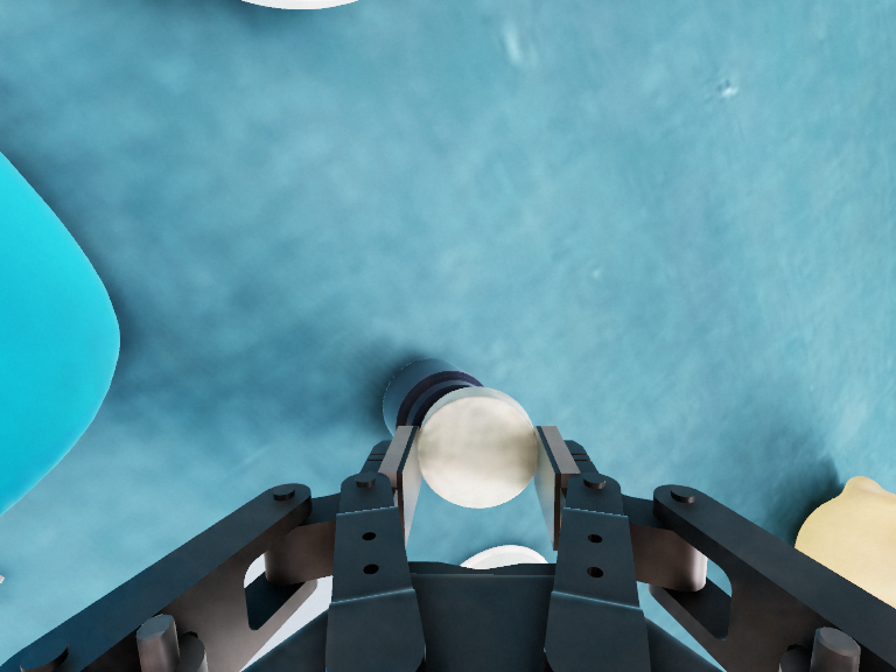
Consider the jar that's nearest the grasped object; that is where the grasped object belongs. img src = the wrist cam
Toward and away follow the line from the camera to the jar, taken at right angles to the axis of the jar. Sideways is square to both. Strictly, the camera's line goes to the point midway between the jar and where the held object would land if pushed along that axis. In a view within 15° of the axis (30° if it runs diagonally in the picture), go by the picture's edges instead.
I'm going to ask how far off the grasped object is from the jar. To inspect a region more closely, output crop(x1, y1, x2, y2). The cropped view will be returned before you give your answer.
crop(400, 330, 610, 540)
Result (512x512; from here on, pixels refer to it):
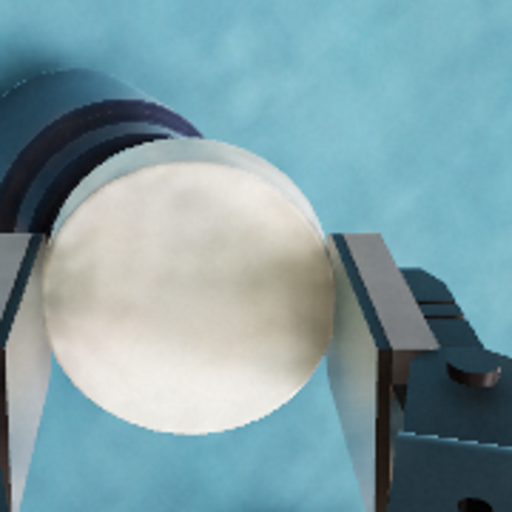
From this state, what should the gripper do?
Swing the grasped object's tail end 19 degrees toward the top of the picture and 16 degrees further from the camera, pivoting on its leading end. Move the grasped object 2 mm toward the bottom of the picture and 2 mm nearer to the camera. Then slide it straight on.
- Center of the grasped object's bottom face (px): [186, 269]
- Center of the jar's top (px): [139, 248]
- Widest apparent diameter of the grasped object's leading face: 281 px
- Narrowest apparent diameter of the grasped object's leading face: 257 px
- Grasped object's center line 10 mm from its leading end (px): [187, 302]
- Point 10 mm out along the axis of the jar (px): [167, 274]
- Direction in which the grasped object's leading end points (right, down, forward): [0.05, -0.23, 0.97]
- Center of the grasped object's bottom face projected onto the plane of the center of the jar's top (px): [159, 243]
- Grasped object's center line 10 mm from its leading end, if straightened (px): [218, 298]
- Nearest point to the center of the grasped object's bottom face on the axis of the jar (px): [166, 274]
